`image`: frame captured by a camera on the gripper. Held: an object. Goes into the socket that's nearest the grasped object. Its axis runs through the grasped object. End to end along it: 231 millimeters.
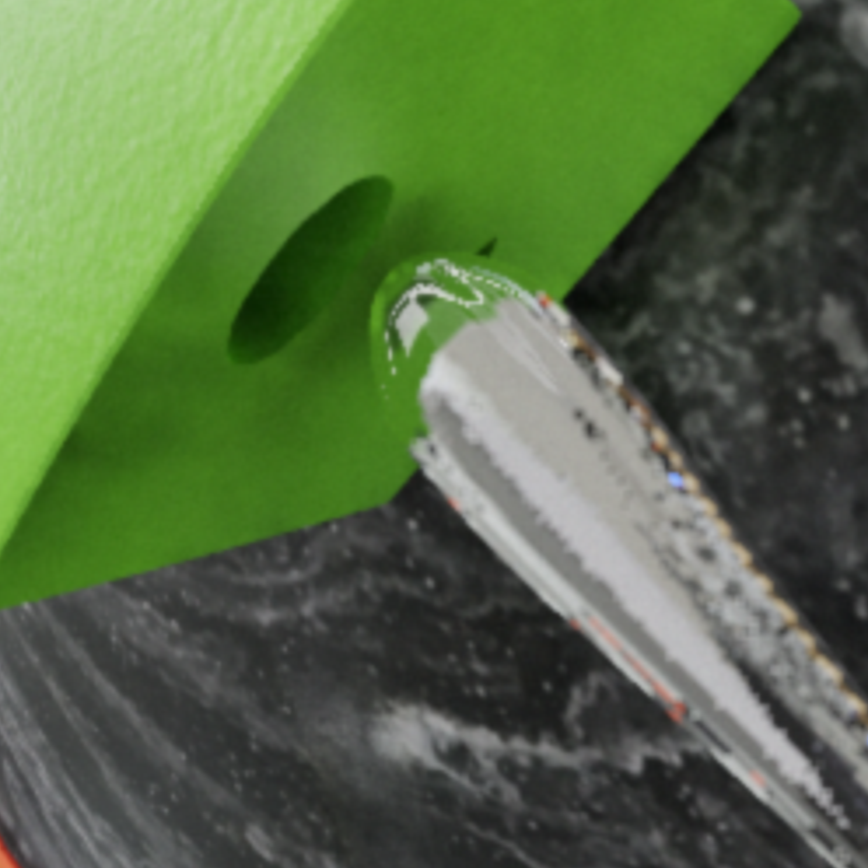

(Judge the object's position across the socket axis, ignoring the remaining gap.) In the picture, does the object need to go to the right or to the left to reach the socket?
It needs to go to the left.

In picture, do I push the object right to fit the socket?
No

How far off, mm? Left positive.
-6 mm

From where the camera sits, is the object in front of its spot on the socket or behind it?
behind

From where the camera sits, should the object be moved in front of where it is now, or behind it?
in front
